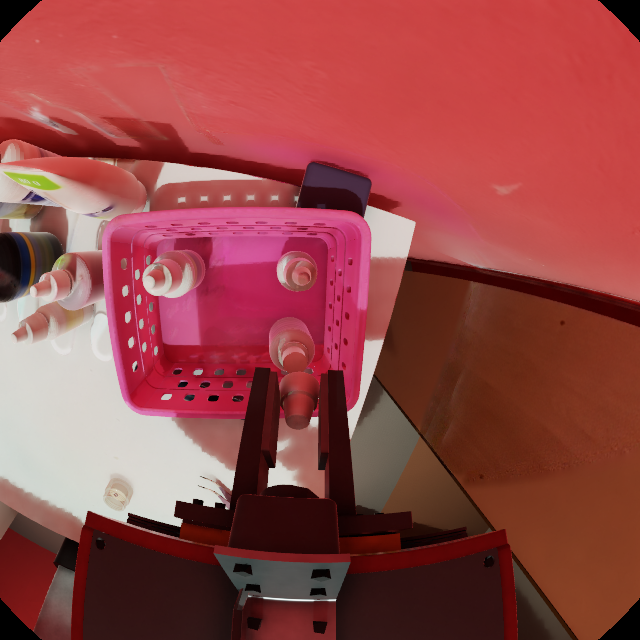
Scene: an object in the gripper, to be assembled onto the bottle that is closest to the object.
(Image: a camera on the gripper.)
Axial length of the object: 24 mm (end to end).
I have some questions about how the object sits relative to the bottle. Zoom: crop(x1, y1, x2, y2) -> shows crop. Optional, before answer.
crop(250, 340, 370, 460)
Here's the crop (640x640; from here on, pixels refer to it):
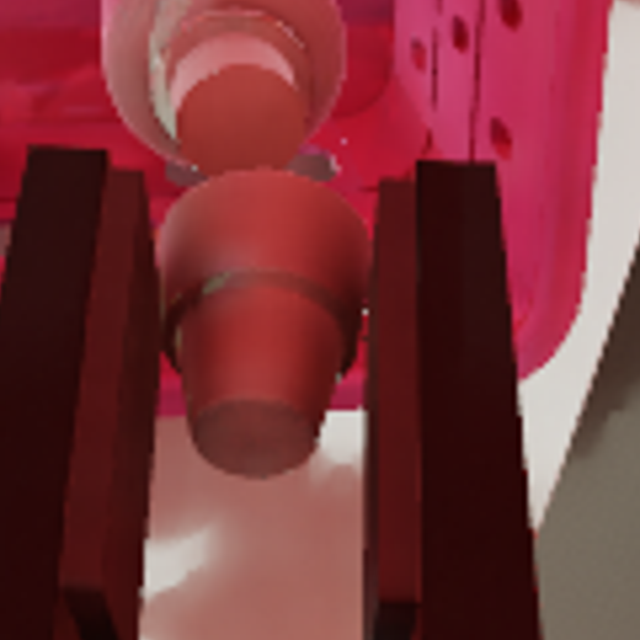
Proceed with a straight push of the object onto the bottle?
Not yet. Swing the object's back end 10° right and 11° to the near side, pivoting on its leading end. Then slide it straight on.
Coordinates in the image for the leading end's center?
(265,250)
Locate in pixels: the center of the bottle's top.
(241,125)
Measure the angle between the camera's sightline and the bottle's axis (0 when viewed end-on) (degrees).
24
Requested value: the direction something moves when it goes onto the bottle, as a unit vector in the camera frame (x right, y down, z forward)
[-0.16, -0.25, 0.95]
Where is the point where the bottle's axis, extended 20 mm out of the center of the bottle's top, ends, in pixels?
(258,205)
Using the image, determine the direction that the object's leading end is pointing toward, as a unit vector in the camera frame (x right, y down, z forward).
[-0.02, -0.45, 0.89]
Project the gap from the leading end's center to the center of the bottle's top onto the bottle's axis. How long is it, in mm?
29.7 mm
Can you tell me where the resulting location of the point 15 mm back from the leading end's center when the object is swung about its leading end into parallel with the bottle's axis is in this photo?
(284,333)
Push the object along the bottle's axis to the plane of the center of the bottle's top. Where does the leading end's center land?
(238,124)
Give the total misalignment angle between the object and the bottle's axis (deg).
15
